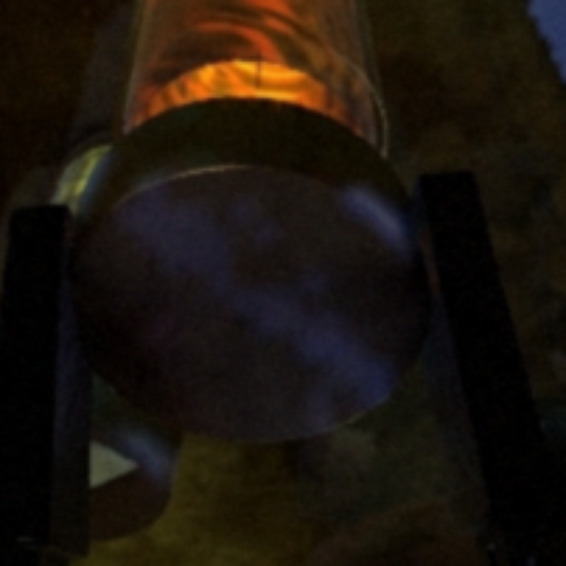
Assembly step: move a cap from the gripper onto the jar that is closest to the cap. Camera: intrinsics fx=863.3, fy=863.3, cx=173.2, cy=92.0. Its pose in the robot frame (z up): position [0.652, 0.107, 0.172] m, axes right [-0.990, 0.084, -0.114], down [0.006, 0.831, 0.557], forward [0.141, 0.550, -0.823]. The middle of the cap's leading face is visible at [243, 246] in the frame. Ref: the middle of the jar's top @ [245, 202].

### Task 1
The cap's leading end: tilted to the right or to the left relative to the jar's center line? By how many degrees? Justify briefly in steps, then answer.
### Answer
Leading end at [243, 246]
10 mm back along its center line: [241, 297]
If it were straight, that would be at [239, 302]
The difference has a component of 2.1 px to the right
At about 8.14 px/mm, that's 2.1 / 8.14 = 0.3 mm
Its rear end leans asin(0.3 / 10) = 2° that way, so its leading end points to the left
Final answer: left, 2°
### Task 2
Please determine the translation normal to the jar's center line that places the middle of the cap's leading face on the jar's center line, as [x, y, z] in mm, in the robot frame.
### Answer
[0.0, -0.6, 0.0]
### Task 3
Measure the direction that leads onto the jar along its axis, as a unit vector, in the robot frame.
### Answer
[0.00, 0.00, -1.00]
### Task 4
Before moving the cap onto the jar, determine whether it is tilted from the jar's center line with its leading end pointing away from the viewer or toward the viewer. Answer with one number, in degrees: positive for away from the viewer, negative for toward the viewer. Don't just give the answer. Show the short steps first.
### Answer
If it were straight, the cap would be seen about 44° from end-on
It's seen about 39° from end-on
Its rear end leans 44 - 39 = 5° toward the viewer, so its leading end points away from the viewer
Final answer: +5
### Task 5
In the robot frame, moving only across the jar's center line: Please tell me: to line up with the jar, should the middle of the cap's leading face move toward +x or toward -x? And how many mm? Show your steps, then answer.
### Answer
Move to the right ≈ -0.1 mm, along [-1.00, 0.09, 0.00]
Move away from the viewer ≈ -0.6 mm, along [0.09, 1.00, 0.00]
x: -0.1 × -1.0 + -0.6 × 0.09 = 0.0 mm
Final answer: 0.0 mm
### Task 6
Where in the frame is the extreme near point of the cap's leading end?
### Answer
[252, 94]
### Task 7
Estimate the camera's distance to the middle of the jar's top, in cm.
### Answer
12.3 cm
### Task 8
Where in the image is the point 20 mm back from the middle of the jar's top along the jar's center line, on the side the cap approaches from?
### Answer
[237, 310]
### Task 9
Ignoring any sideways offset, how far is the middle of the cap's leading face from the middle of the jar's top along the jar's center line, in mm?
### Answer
8.2 mm
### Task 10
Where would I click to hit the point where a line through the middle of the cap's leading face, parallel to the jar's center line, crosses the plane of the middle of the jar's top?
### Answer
[245, 205]
